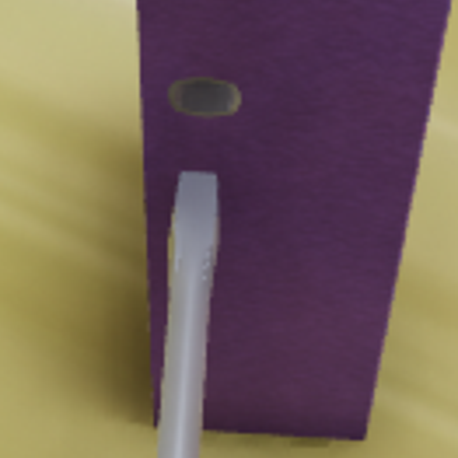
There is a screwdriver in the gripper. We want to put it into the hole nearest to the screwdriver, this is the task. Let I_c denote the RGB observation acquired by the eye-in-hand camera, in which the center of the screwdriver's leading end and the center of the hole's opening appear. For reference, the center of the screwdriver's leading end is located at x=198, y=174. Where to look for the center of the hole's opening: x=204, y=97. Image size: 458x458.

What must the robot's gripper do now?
Move the screwdriver 3.6 mm toward the viewer. Then push it straight in.

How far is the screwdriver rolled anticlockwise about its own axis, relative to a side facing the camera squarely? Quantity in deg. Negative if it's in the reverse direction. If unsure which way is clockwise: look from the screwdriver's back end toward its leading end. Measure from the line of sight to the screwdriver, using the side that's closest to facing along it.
1
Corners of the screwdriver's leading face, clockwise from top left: x=179, y=170, x=218, y=172, x=218, y=179, x=179, y=176
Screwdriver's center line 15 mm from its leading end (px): x=188, y=308
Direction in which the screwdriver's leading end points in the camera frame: [0.05, -0.75, 0.66]
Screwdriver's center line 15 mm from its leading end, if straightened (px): x=186, y=311
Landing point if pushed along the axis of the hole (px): x=203, y=122
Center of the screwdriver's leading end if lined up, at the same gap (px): x=199, y=149
